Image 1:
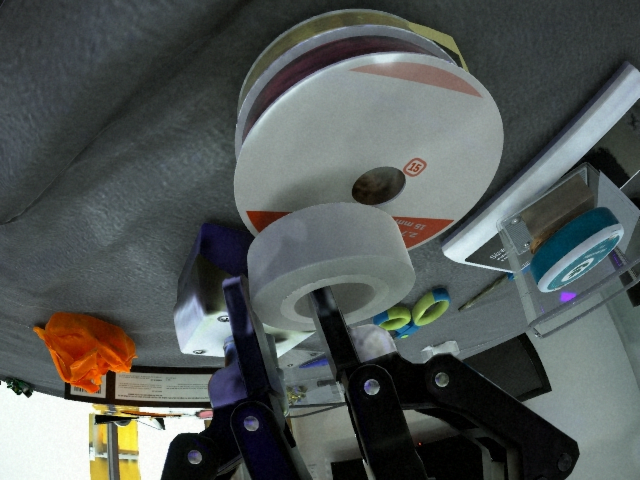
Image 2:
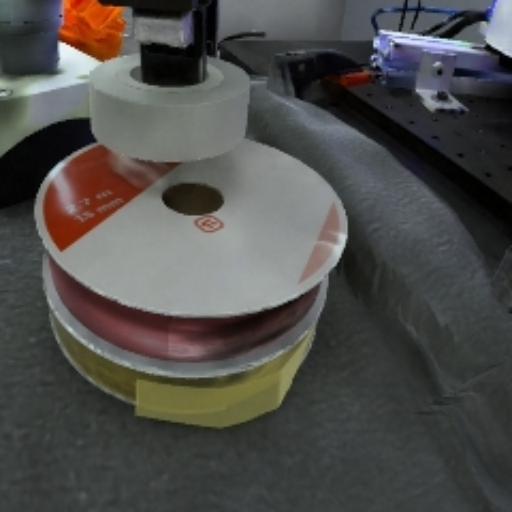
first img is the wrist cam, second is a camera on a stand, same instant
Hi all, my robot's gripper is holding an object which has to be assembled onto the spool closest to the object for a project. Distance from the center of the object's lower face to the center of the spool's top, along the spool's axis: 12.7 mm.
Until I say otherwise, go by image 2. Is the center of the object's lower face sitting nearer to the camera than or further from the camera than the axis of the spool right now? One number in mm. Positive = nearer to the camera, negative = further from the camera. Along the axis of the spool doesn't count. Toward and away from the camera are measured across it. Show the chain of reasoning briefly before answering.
Image 2: leading end at (168, 124), spool at (192, 196)
Image 1: leading end at (324, 253), spool at (379, 188)
Let g be the gap along the axis, d the offset away from image 2's camera, and s the offset to the right in image 2
s ≈ -9.4 mm
In image 2 it looks 24.3 mm out along the axis: 0.83 g + 0.56 d + 0.02 s = 24.3
In image 1 it looks -26.0 mm across the axis (right is positive): -0.99 d + 0.12 s = -26.0
Solving: g = 12.6 mm, d = 25.1 mm
Final answer: -25.1
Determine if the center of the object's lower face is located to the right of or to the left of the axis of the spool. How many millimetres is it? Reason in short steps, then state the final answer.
Leading end at (168, 124), spool at (192, 196)
Gap along the axis ≈ 12.7 mm
Pushed straight on, it lands at (167, 156)
Its miss has a component of 27.6 px to the left
Scale that way ≈ 2.94 px/mm
Offset = 27.6 / 2.94 = 9.4 mm
Final answer: left, 9.4 mm
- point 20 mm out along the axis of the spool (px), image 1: (397, 234)
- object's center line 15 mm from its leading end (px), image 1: (333, 291)
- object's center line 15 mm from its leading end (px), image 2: (169, 84)
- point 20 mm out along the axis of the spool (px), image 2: (196, 140)
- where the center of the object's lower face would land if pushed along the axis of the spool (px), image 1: (318, 225)
